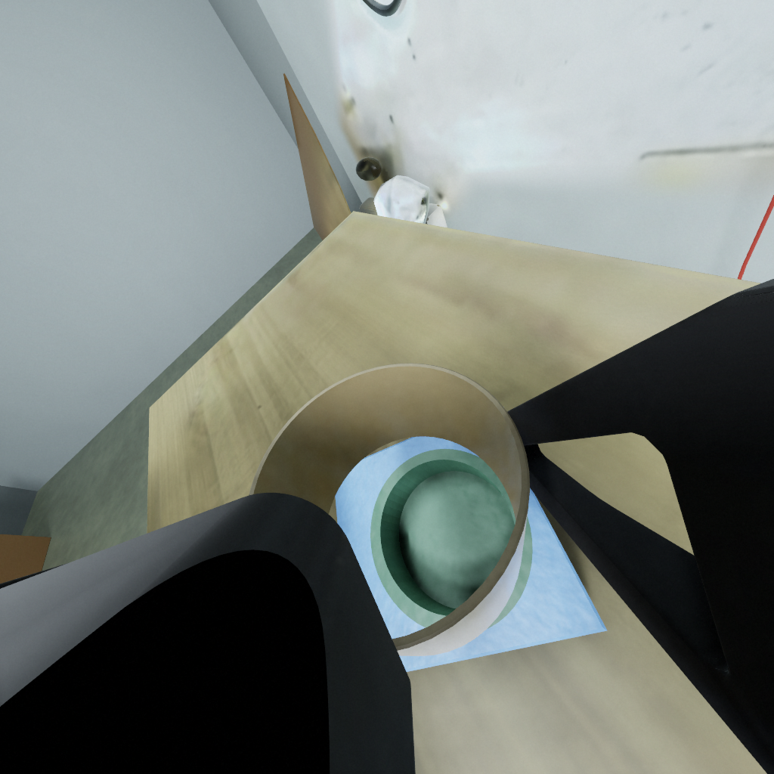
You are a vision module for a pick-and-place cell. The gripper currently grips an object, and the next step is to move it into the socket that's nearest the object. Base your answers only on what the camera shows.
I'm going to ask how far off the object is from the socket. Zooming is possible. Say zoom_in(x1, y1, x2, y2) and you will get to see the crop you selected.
zoom_in(270, 410, 620, 760)
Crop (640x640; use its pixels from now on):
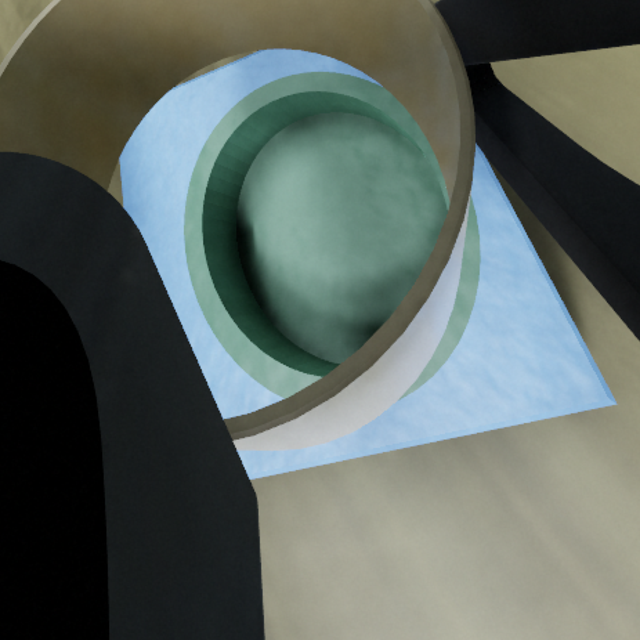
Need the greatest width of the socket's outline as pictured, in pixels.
288 px
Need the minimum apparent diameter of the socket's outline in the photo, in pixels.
245 px
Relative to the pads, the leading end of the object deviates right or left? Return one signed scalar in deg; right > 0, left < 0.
-1
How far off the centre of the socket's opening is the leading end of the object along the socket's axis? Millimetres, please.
63 mm
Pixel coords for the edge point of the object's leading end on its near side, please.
(460, 275)
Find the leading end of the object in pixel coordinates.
(260, 198)
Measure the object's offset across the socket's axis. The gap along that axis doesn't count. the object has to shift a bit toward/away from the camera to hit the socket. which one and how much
away, 8 mm
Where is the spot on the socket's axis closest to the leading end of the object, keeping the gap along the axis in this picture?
(231, 185)
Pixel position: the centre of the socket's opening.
(313, 215)
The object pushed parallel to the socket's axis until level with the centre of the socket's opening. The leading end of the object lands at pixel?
(336, 225)
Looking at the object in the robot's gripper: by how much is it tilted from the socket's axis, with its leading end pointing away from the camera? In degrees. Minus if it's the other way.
4
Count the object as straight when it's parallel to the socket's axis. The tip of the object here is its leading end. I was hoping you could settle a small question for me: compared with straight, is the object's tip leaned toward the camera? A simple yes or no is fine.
No
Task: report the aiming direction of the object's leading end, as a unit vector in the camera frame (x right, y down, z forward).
[0.30, 0.67, 0.68]
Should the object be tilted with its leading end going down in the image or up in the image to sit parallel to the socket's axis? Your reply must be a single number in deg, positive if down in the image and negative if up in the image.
-13
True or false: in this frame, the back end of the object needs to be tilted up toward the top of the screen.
False
